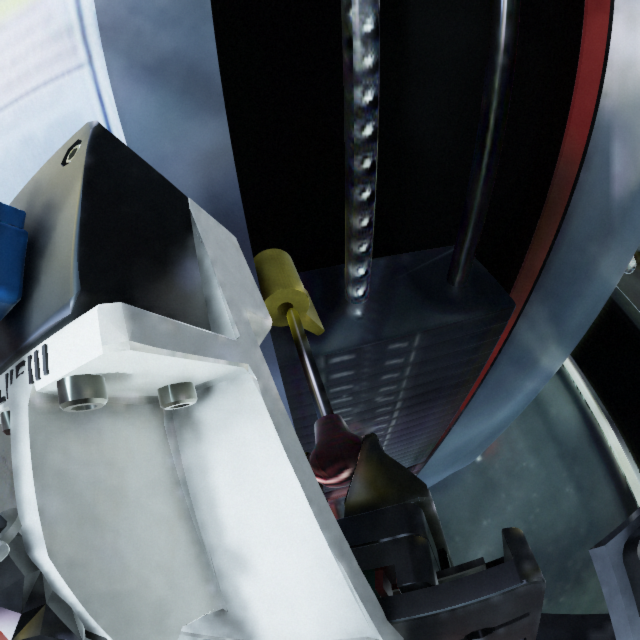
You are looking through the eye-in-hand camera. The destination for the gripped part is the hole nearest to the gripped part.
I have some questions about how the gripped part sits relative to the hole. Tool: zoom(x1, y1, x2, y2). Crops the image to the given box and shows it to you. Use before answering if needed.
zoom(230, 270, 330, 370)
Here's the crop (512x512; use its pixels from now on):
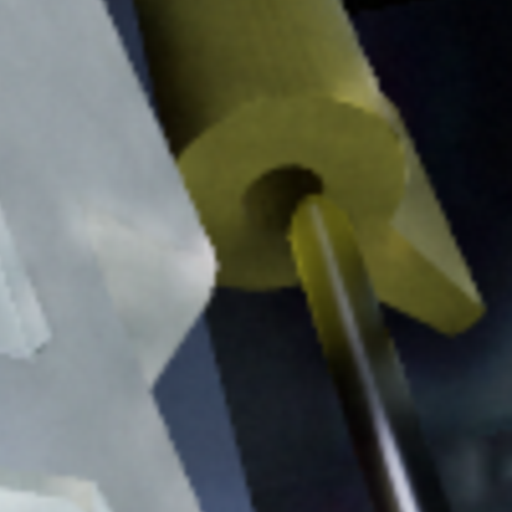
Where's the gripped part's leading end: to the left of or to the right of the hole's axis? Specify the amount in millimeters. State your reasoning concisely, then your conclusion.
Leading end at (312, 206), hole at (283, 197)
Gap along the axis ≈ 3.0 mm
Pushed straight in, it lands at (307, 191)
Its miss has a component of 24.5 px to the right
Scale that way ≈ 7.68 px/mm
Offset = 24.5 / 7.68 = 3.2 mm
Answer: 3.2 mm right
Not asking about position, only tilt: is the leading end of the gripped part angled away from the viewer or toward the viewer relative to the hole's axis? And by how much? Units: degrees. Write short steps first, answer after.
If it were straight, the gripped part would be seen about 45° from end-on
It's seen about 39° from end-on
Its tail end leans 45 - 39 = 6° toward the viewer, so its leading end points away from the viewer
Answer: 6° away
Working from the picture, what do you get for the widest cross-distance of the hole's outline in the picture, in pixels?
86
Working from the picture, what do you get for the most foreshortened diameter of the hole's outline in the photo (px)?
60
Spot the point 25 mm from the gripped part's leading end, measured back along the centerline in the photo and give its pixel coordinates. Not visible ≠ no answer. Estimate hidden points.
(353, 332)
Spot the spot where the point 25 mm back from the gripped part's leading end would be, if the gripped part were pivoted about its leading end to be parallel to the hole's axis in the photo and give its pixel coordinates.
(364, 346)
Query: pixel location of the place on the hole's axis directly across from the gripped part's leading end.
(288, 213)
